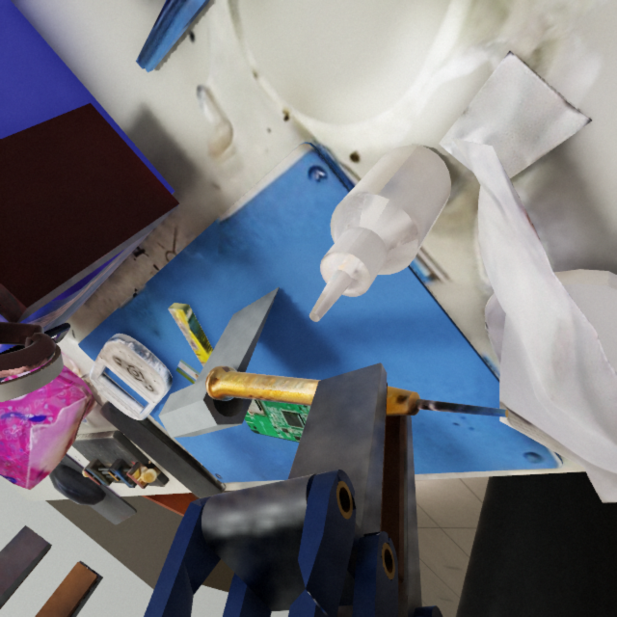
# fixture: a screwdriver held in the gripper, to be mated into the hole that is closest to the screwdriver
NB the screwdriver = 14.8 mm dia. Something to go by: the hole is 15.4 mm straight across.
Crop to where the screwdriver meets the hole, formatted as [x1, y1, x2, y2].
[170, 270, 350, 450]
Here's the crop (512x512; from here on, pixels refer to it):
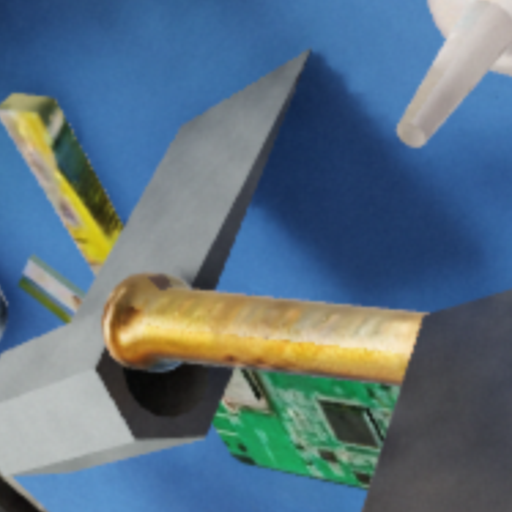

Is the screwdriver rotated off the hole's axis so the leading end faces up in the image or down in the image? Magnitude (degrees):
up, 16°

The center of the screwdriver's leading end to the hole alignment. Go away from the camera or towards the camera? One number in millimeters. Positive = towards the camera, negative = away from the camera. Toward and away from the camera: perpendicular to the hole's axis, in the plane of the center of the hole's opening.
-4

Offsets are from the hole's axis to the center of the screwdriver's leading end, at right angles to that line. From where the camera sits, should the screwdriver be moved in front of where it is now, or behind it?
behind

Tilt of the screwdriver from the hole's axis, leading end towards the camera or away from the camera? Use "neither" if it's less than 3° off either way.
neither

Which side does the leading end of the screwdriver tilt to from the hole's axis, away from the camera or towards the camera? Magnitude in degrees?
towards, 1°

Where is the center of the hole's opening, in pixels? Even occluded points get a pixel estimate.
(167, 368)

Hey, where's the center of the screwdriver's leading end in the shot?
(138, 320)

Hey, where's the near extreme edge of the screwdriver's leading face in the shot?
(97, 335)

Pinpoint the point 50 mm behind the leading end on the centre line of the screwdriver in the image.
(357, 344)

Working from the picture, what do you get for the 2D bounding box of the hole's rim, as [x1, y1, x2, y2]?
[123, 319, 209, 417]

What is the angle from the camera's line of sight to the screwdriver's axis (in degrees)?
34°

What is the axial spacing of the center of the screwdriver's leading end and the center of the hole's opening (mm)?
4 mm

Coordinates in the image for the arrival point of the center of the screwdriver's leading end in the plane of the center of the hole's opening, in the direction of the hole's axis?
(126, 325)
